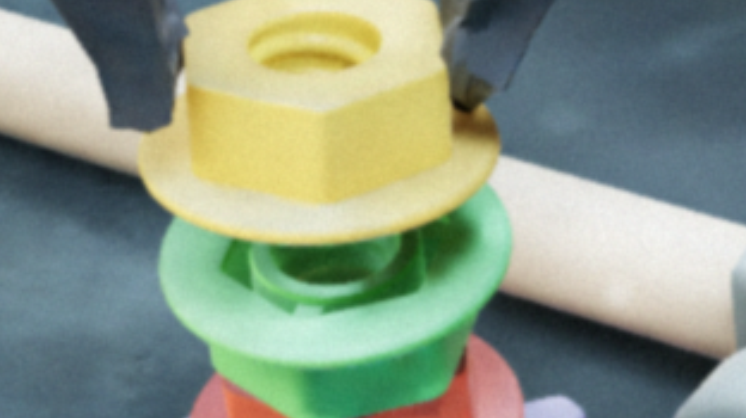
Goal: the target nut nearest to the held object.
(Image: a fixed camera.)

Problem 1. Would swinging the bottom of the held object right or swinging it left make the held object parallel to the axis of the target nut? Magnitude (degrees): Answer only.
right, 3.9 deg
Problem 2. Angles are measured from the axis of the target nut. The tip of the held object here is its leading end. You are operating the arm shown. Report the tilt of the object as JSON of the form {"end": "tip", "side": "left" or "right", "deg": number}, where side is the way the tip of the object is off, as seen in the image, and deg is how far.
{"end": "tip", "side": "left", "deg": 3.9}
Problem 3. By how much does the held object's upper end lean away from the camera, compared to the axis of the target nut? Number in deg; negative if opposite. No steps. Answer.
+7.5
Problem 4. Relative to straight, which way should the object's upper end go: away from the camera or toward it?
Its upper end should go toward the camera.
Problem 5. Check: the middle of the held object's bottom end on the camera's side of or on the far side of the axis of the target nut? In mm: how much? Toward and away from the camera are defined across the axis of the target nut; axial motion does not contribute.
camera's side, 0.3 mm
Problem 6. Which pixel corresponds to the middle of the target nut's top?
[334, 241]
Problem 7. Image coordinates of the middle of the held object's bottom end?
[319, 156]
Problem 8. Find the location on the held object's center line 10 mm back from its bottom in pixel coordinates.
[314, 63]
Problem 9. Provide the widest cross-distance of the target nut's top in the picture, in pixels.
356 px
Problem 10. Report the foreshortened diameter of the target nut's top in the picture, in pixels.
222 px
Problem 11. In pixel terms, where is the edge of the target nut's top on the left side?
[156, 264]
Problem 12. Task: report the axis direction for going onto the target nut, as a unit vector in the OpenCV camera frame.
[0.08, 0.78, 0.62]
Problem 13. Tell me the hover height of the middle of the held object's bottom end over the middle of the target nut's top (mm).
10.8 mm
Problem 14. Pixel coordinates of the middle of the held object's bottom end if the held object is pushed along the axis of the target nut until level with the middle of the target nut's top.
[331, 243]
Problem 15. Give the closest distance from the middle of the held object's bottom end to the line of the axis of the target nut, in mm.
0.5 mm
